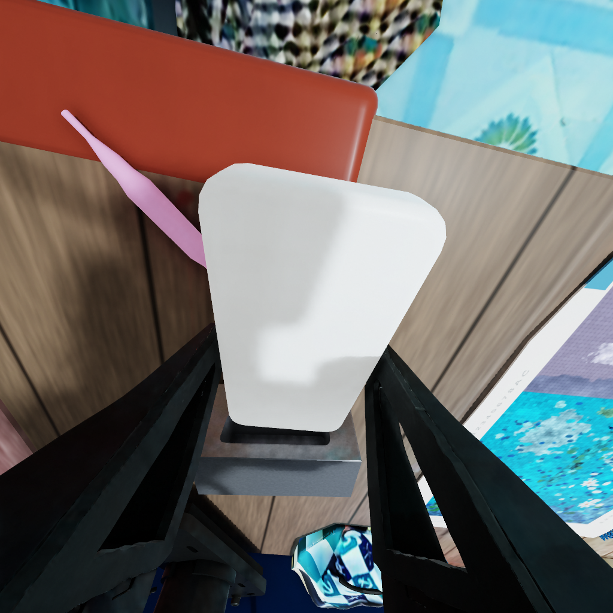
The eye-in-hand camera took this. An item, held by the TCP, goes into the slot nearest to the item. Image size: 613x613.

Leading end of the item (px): (286, 415)
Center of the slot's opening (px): (276, 428)
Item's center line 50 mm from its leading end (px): (297, 362)
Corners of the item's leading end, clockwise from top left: (244, 397), (329, 405), (330, 433), (237, 425)
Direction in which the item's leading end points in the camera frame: [-0.15, 0.75, 0.64]
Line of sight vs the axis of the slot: 33°
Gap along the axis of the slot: 7.9 mm
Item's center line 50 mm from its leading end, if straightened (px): (288, 343)
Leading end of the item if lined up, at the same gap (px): (276, 419)
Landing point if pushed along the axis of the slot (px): (286, 424)
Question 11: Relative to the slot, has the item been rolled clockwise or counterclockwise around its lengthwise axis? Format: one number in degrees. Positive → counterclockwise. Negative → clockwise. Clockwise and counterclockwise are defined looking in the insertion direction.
0
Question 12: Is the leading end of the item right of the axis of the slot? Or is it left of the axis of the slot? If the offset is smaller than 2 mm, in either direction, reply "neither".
Right
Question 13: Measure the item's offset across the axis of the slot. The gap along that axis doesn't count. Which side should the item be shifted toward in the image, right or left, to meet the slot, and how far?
Left, 5.3 mm
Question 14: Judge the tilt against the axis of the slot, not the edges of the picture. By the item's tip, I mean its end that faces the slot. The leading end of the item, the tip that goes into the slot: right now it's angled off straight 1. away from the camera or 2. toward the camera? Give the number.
1
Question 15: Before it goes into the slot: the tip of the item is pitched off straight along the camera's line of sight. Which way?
Away from the lens
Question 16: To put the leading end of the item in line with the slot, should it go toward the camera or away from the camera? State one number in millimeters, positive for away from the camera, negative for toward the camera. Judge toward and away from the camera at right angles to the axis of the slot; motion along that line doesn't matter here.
-2.4
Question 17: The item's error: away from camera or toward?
Away from the camera.
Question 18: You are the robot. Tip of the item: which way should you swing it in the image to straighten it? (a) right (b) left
a
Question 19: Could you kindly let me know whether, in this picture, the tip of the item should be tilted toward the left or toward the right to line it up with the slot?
The tip should be tilted toward the right.
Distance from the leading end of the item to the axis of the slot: 5.8 mm
